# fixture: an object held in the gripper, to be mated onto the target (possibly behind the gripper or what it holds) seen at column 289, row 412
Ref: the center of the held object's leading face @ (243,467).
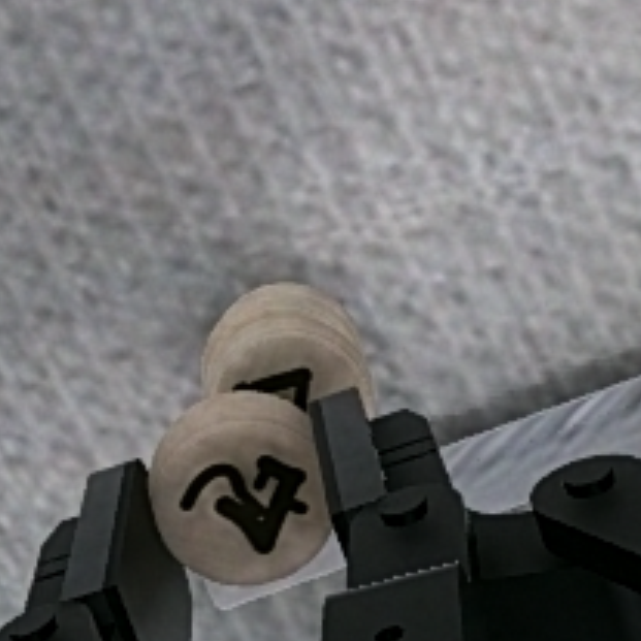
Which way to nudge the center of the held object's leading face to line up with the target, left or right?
Right

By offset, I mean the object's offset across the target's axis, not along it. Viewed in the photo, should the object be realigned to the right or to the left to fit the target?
Right

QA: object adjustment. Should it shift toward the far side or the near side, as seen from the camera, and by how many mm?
Near side, 2.2 mm

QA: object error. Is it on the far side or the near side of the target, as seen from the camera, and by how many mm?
Far side, 2.2 mm

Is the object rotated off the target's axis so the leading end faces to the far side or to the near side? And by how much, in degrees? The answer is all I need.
Near side, 7 degrees

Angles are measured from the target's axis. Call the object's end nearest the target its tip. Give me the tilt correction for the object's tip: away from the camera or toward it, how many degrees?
Away from the camera, 7°
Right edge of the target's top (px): (371,412)
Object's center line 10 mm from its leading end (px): (245,504)
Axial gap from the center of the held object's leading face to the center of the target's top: 16.3 mm
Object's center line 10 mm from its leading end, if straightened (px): (242,495)
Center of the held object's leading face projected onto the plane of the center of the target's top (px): (244,427)
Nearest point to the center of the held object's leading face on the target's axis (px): (292,452)
